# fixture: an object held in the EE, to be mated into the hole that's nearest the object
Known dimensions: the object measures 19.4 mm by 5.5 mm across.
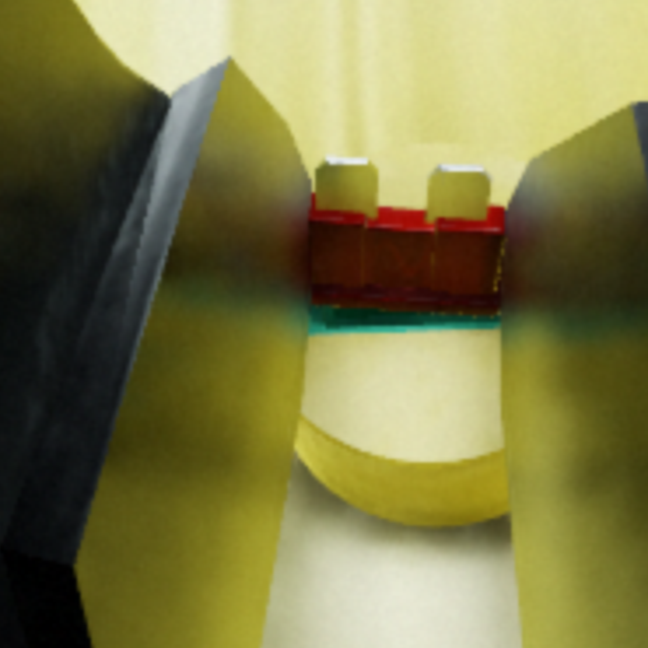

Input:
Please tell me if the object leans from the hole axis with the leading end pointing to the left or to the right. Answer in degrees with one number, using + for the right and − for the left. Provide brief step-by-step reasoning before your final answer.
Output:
Leading end at (396, 286)
10 mm back along its center line: (400, 228)
If it were straight, that would be at (389, 233)
The difference has a component of 11.2 px to the right
At about 11.58 px/mm, that's 11.2 / 11.58 = 1.0 mm
Its rear end leans asin(1.0 / 10) = 6° that way, so its leading end points to the left
Answer: -6
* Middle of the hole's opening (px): (432, 292)
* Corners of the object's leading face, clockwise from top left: (295, 254), (501, 268), (500, 318), (289, 304)
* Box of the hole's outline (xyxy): [321, 255, 544, 328]
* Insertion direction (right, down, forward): [0.06, 0.61, 0.79]
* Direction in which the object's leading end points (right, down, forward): [-0.04, 0.65, 0.76]
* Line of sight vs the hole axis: 27°
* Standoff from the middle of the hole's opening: 1.9 mm
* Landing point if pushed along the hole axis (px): (397, 296)
